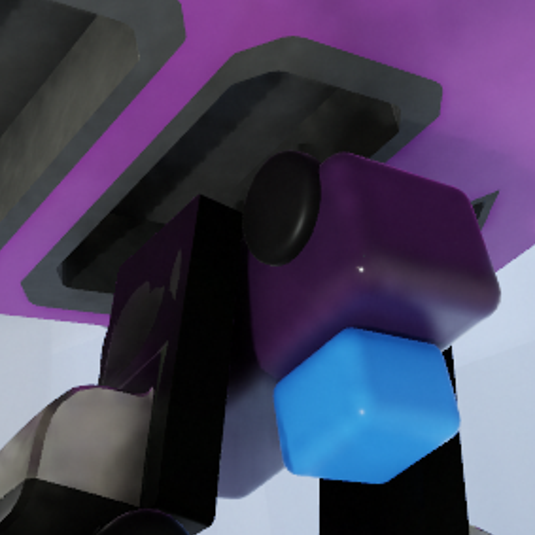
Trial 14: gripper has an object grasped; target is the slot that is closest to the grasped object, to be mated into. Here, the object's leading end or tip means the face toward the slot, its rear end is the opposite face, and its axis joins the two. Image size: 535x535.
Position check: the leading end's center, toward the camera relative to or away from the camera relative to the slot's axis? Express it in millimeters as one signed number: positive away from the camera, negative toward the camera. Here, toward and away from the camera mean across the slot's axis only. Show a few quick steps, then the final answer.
Leading end at (271, 253), slot at (223, 202)
Gap along the axis ≈ 9.5 mm
Pushed straight in, it lands at (260, 195)
Its miss has a component of 0.9 px away from the camera
Scale that way ≈ 3.48 px/mm
Offset = 0.9 / 3.48 = 0.3 mm
=> 0.3
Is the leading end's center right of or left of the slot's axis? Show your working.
Leading end at (271, 253), slot at (223, 202)
Gap along the axis ≈ 9.5 mm
Pushed straight in, it lands at (260, 195)
Its miss has a component of 38.5 px right
Scale that way ≈ 6.75 px/mm
Offset = 38.5 / 6.75 = 5.7 mm
=> right
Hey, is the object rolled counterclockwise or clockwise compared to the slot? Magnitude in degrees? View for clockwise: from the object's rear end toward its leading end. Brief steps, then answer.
Across its leading end, its midline runs from (186, 233) to (347, 272)
Matched to the slot, that would run from (185, 234) to (348, 271)
So it's rolled about 1° clockwise
=> clockwise, 1 degree
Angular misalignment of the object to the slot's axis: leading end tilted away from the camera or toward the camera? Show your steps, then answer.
Leading end at (271, 253)
30 mm back along its center line: (308, 473)
If it were straight, that would be at (312, 478)
The difference has a component of 5.0 px toward the camera
At about 2.58 px/mm, that's 5.0 / 2.58 = 1.9 mm
Its rear end leans asin(1.9 / 30) = 4° that way, so its leading end points away from the camera
=> away
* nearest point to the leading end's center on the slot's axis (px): (231, 261)
